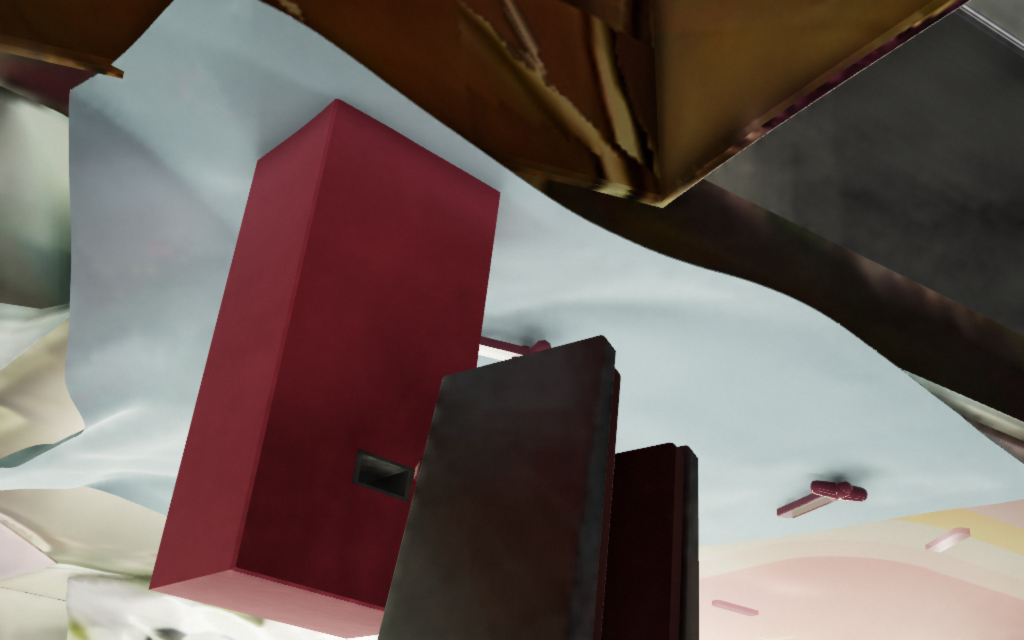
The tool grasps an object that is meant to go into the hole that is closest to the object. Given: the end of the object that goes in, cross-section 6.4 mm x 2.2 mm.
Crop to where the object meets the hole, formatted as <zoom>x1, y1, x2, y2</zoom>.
<zoom>320, 410, 450, 540</zoom>
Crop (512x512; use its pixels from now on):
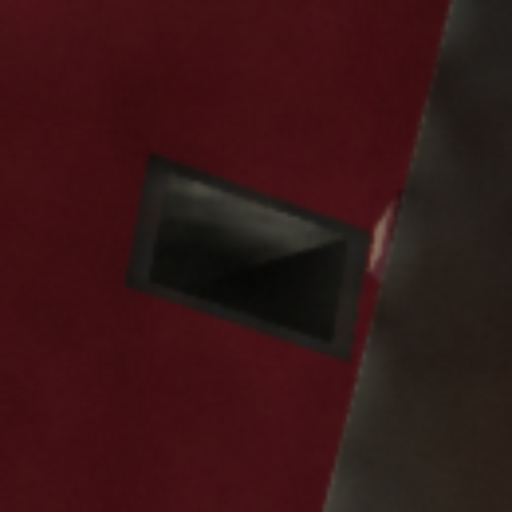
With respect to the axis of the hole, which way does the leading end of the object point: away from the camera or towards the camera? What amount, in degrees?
towards, 21.1°
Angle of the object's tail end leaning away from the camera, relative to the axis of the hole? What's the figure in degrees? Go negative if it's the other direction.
21.1
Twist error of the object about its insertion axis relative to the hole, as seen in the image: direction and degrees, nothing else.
clockwise 11.3°
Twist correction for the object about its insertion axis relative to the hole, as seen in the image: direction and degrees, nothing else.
counterclockwise 11.3°
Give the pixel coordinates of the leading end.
(396, 272)
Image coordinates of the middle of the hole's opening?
(250, 258)
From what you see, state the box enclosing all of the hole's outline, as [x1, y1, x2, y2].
[148, 171, 348, 343]
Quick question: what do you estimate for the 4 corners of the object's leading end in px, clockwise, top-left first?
(358, 210), (441, 289), (434, 334), (350, 255)
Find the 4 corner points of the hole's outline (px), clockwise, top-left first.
(168, 171), (348, 236), (331, 343), (148, 280)
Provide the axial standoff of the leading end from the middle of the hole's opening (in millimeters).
8.7 mm
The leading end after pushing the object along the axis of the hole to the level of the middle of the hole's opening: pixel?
(264, 311)
